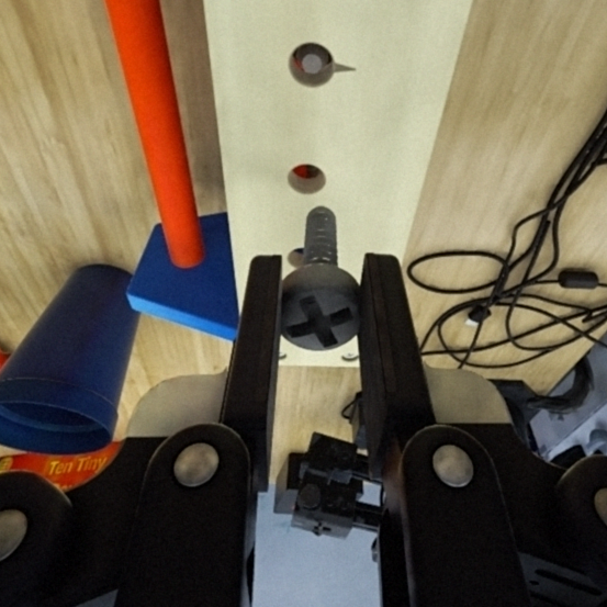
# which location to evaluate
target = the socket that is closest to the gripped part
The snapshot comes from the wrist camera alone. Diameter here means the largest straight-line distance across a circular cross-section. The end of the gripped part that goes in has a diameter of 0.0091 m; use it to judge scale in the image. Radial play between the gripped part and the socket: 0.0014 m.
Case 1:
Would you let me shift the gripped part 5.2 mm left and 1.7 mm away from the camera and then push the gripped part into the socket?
Not yet. Tilt the gripped part's back end 13.8 degrees away from the camera, pivoting on its leading end. Then make that move, and guide it straight in.
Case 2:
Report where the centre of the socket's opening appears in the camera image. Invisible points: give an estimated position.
(306, 179)
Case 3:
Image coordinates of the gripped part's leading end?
(321, 212)
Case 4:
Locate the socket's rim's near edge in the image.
(307, 165)
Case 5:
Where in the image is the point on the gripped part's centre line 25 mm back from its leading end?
(320, 257)
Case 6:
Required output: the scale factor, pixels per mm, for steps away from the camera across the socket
2.3
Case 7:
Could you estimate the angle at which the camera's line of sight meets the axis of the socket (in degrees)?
37.5
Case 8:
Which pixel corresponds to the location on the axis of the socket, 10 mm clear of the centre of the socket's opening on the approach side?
(305, 198)
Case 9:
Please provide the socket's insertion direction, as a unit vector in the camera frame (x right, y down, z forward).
[-0.03, -0.69, 0.73]
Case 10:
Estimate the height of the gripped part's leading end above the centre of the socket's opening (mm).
18.7
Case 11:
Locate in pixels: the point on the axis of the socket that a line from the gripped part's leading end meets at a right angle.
(304, 216)
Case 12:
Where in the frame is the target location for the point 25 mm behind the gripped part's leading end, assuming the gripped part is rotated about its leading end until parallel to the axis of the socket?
(319, 274)
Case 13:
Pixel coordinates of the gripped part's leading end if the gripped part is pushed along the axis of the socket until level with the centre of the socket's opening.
(322, 176)
